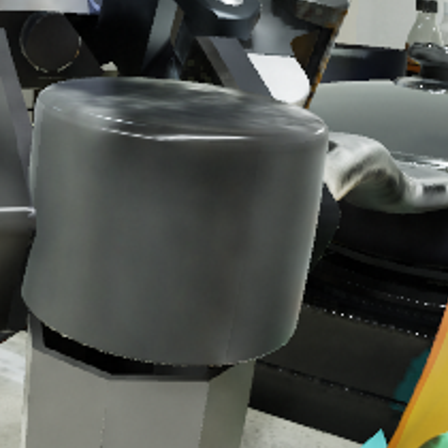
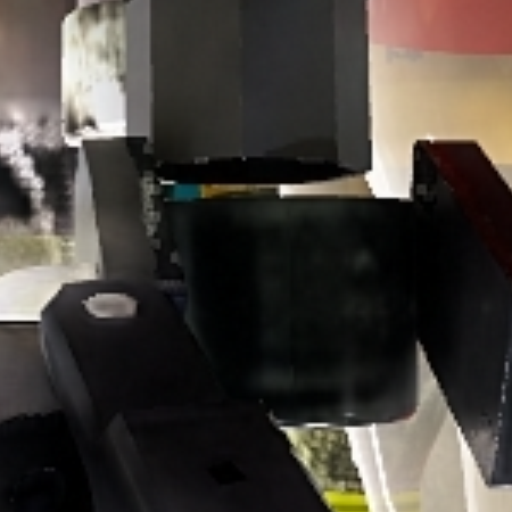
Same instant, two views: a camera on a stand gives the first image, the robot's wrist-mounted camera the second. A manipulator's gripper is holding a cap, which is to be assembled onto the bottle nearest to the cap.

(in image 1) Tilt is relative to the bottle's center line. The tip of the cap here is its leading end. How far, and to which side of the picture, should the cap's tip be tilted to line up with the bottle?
2.6° to the right

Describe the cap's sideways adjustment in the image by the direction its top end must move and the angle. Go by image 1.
Left, 2.6°

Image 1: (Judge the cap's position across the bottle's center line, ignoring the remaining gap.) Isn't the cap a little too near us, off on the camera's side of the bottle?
No

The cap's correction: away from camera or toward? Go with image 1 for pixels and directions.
Toward the camera.

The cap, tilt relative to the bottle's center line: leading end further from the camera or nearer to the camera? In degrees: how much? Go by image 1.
2.9 degrees further

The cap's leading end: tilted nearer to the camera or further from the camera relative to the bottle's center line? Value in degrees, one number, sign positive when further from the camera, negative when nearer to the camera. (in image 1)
2.9

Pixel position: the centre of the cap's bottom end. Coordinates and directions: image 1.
x=158, y=301

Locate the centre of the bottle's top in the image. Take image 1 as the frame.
x=139, y=331

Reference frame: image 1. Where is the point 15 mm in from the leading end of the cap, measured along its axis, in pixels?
x=175, y=181

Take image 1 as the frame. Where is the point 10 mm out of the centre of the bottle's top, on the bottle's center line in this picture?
x=147, y=251

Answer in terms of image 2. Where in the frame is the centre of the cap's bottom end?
x=268, y=201

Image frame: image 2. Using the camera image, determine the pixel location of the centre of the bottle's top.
x=246, y=173

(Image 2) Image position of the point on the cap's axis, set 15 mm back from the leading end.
x=272, y=333

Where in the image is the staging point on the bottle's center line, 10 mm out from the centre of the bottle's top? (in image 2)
x=248, y=259

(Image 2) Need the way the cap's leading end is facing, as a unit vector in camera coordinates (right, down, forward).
[-0.01, -0.99, 0.13]

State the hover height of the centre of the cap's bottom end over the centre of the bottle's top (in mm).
3.4

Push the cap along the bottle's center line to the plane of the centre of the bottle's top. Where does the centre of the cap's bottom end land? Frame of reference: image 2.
x=267, y=172

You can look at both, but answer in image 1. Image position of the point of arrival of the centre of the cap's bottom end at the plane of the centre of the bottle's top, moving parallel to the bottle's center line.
x=155, y=327

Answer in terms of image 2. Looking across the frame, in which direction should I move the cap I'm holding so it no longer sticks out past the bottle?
To the left.

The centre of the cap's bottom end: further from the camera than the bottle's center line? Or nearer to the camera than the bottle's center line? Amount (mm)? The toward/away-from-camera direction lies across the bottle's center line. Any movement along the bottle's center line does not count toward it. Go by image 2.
0.3 mm nearer
